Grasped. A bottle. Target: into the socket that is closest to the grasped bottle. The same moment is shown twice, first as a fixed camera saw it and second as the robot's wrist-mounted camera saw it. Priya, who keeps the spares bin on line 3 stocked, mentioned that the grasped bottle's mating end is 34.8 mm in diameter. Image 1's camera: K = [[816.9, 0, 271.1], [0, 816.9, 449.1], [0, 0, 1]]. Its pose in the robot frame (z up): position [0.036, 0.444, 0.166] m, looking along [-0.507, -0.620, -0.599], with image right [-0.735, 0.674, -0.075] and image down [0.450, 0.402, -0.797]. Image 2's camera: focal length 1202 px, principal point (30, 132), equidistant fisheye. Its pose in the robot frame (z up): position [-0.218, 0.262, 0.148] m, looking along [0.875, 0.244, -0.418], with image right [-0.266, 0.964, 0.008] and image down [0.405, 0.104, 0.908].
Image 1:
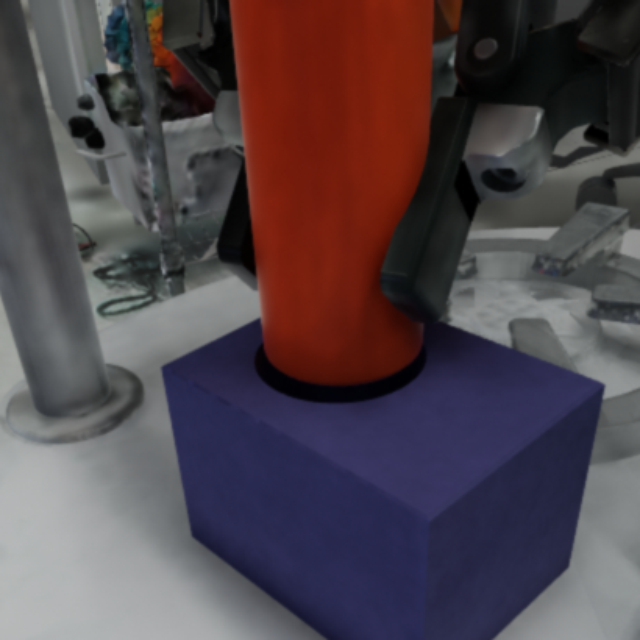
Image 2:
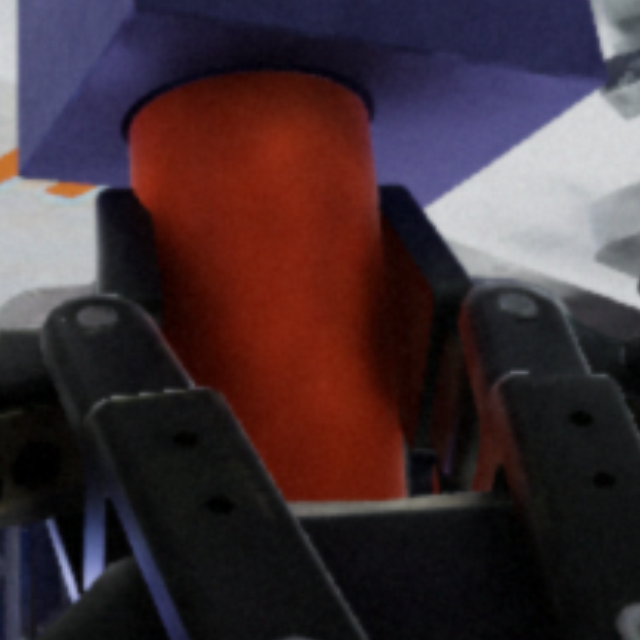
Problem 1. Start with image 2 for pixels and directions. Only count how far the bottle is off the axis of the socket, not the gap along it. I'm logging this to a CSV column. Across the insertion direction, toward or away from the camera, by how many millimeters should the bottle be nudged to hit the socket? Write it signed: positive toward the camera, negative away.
-3

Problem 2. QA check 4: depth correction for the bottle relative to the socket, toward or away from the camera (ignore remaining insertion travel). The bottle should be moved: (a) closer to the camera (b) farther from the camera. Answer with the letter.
b

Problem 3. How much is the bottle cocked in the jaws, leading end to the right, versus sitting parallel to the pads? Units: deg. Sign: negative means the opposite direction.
-0.6

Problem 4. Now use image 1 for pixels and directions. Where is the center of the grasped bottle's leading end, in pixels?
(342, 346)

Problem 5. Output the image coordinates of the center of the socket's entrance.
(339, 355)

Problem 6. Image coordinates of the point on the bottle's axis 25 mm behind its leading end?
(339, 238)

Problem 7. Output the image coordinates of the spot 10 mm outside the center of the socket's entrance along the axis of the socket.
(338, 314)

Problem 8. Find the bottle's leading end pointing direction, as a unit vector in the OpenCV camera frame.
[0.08, 0.79, 0.60]

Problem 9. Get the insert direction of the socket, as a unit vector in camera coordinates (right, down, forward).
[0.08, 0.80, 0.60]

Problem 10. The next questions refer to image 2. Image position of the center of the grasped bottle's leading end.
(248, 121)

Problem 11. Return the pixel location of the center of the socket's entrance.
(248, 124)

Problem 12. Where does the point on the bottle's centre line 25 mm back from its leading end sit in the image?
(261, 288)

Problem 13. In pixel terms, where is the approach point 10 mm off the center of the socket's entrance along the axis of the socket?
(254, 187)

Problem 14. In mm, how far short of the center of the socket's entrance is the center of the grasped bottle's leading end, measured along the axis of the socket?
1 mm

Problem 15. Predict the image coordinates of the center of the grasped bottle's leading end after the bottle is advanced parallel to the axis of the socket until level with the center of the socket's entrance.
(247, 116)

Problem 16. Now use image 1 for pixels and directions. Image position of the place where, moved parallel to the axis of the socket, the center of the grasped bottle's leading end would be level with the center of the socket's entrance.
(342, 349)
